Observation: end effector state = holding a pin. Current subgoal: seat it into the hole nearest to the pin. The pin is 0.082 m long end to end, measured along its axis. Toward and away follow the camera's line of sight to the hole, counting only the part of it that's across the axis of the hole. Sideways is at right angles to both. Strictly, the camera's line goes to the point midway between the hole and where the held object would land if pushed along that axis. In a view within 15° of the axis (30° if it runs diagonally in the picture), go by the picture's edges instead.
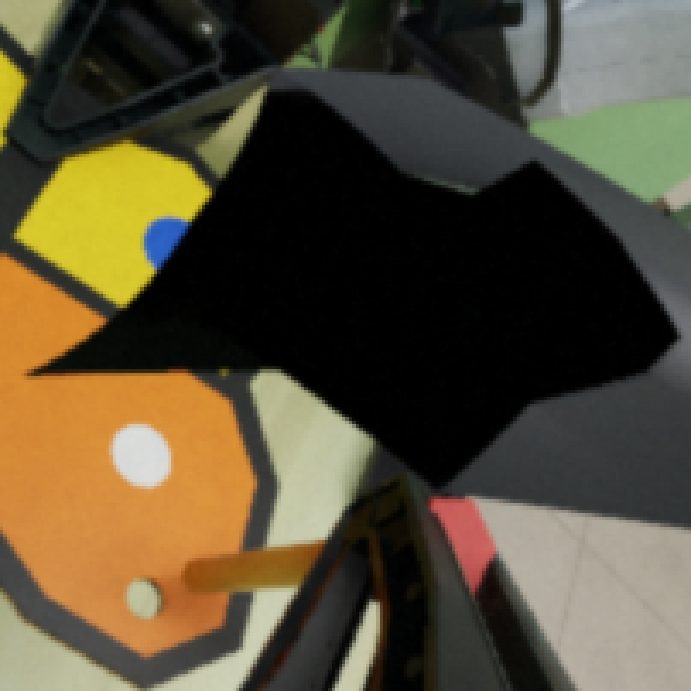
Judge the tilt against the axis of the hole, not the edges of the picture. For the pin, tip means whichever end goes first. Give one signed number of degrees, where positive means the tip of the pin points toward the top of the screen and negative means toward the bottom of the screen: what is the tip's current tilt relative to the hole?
8
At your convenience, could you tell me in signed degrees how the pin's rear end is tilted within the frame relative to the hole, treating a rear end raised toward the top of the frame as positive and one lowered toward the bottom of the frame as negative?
-8°
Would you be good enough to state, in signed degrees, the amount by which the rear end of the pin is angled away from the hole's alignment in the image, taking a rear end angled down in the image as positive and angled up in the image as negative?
+8°
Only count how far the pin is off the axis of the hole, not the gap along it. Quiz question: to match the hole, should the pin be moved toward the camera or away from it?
Toward it
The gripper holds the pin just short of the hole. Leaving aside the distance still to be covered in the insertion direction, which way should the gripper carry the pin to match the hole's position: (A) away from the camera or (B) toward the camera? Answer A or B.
B
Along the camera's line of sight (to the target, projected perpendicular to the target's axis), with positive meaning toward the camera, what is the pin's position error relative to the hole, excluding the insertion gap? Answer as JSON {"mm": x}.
{"mm": -4.3}
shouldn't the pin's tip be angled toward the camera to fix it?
yes
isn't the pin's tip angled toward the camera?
no
